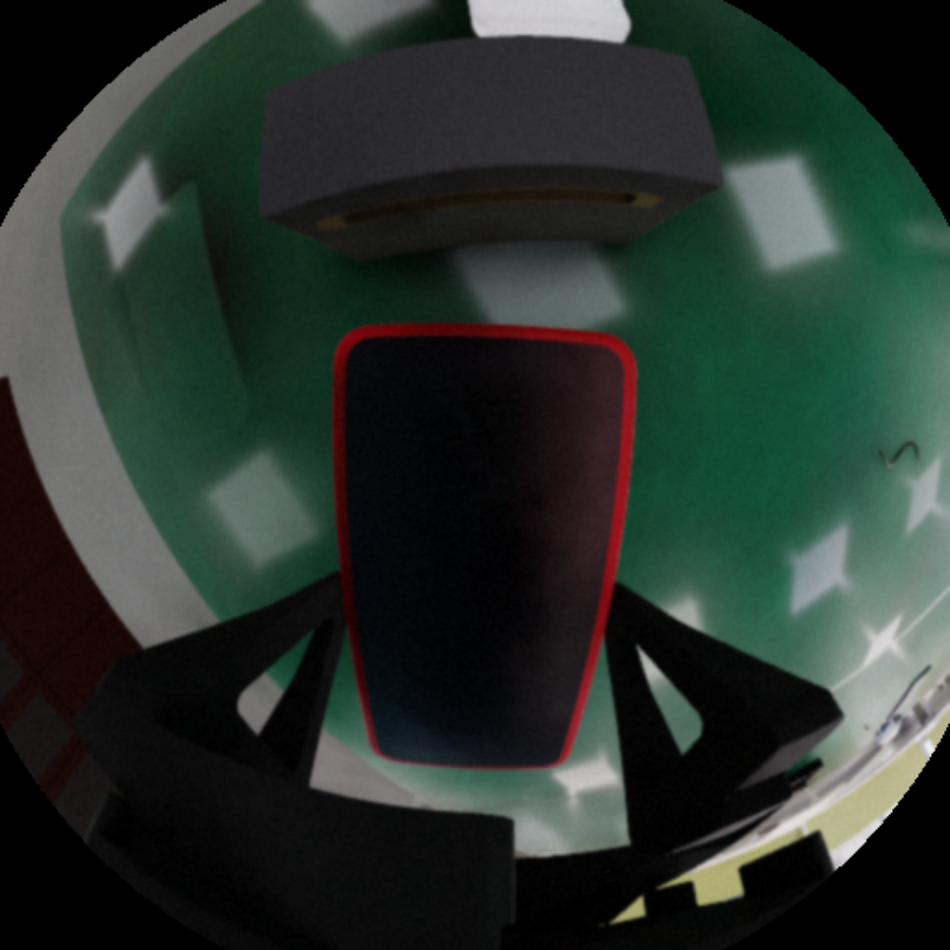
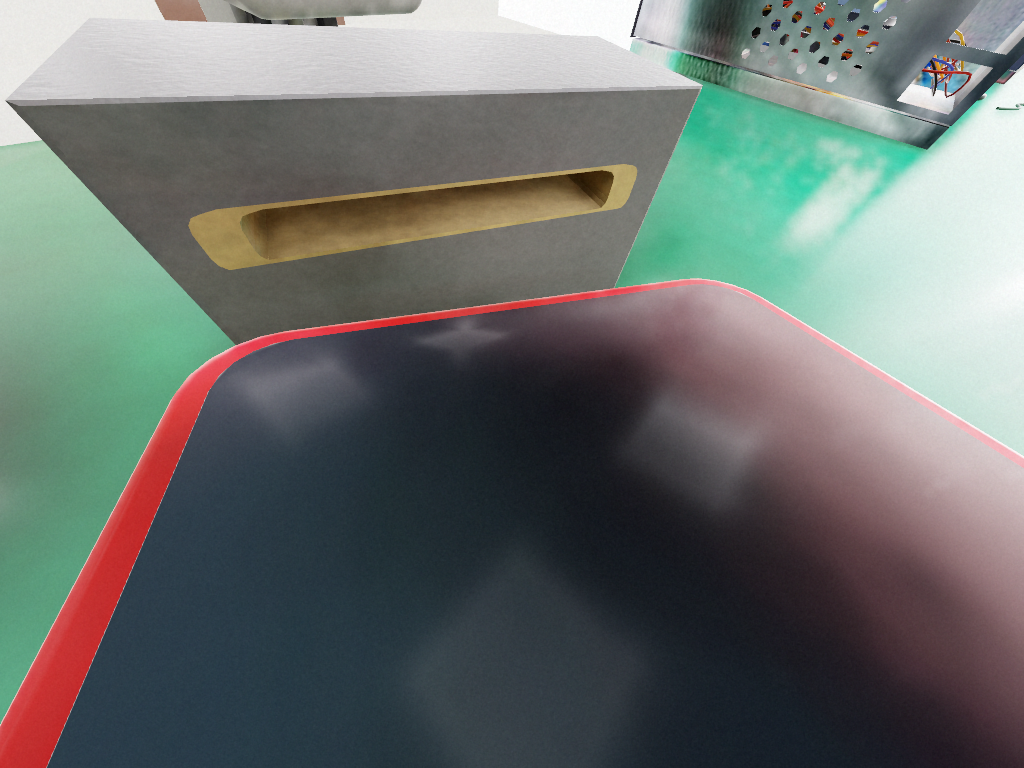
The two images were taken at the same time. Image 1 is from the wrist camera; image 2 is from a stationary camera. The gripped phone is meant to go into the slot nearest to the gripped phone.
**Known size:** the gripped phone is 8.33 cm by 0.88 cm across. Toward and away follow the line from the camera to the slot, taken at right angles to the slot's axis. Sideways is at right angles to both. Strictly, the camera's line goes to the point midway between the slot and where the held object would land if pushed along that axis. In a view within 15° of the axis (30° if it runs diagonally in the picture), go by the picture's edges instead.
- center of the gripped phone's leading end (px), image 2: [514, 318]
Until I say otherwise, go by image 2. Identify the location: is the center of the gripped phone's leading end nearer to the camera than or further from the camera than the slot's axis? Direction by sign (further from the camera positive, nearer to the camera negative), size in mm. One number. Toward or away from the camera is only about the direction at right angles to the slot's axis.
-3.3
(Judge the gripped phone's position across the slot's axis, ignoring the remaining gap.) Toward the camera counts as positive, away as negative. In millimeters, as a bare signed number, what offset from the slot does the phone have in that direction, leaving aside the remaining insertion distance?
3.3
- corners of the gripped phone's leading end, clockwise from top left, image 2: [240, 330], [702, 272], [683, 310], [271, 377]
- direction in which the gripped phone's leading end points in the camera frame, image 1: [0.03, -0.98, -0.18]
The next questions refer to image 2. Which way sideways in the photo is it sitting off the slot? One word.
left
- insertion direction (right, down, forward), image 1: [-0.08, -0.93, -0.36]
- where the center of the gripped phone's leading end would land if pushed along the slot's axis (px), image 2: [444, 203]
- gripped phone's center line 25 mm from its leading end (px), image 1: [482, 417]
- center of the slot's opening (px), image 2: [460, 209]
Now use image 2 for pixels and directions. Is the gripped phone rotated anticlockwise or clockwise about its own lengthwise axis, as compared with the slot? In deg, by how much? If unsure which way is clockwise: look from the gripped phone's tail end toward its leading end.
clockwise, 2.1°
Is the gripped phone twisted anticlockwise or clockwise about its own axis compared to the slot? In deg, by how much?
clockwise, 2.1°
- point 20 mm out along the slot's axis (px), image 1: [493, 262]
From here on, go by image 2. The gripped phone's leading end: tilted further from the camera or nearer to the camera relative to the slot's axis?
further
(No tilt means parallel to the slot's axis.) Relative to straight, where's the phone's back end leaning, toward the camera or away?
It's leaning toward the camera.
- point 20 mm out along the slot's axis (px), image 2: [493, 261]
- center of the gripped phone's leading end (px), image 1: [486, 325]
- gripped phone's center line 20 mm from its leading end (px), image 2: [567, 407]
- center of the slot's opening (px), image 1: [487, 197]
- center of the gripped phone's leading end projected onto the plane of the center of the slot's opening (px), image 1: [474, 196]
